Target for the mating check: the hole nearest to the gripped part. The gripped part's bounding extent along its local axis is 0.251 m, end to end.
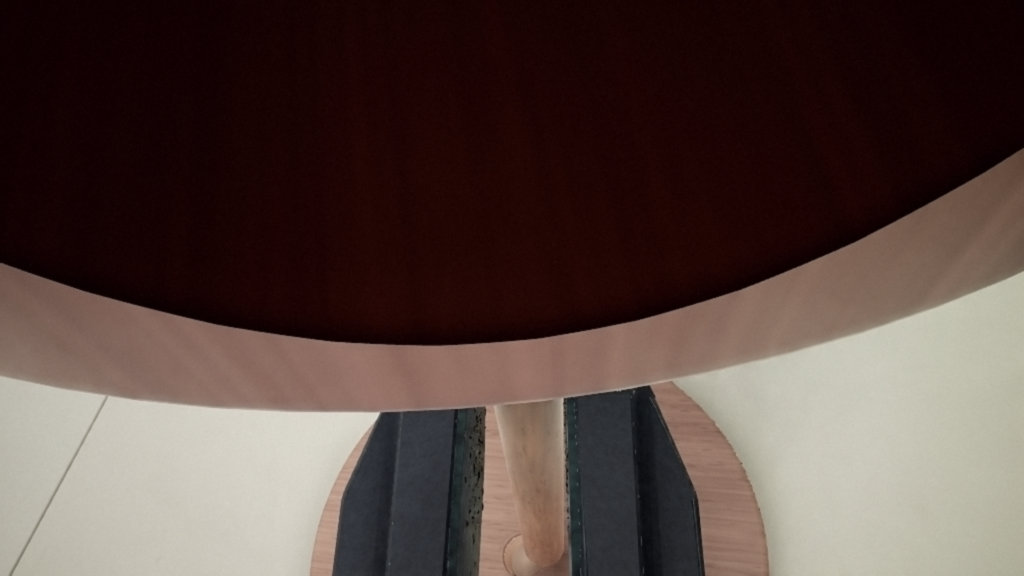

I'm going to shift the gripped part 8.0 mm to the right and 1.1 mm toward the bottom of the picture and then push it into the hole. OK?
No. That move goes the wrong way. Tilt the gripped part's tail end 11.8° to the left, pivoting on its leading end. Move the gripped part 8.0 mm to the left and 1.1 mm toward the bottom of the picture. Then push it straight in.
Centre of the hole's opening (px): [523, 555]
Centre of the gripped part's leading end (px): [544, 546]
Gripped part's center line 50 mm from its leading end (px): [539, 505]
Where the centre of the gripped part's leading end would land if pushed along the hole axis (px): [548, 550]
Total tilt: 11.8°
